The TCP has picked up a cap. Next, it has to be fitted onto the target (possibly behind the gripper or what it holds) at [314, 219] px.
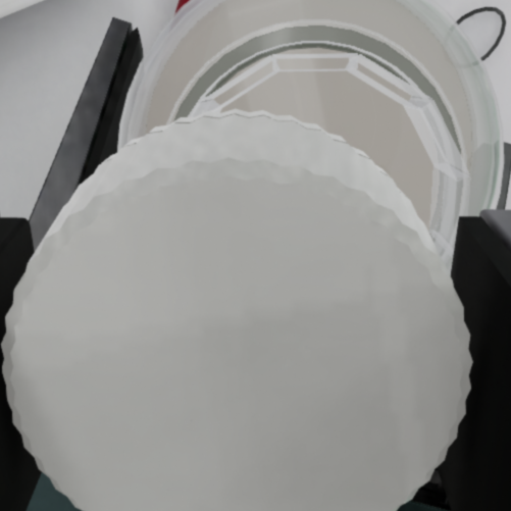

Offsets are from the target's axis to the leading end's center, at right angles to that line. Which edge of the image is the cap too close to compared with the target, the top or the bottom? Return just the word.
bottom

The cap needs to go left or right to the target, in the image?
Right

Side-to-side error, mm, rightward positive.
-7 mm

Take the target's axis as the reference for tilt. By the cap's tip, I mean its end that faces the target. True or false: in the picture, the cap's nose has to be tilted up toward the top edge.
False

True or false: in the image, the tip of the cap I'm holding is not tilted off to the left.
False
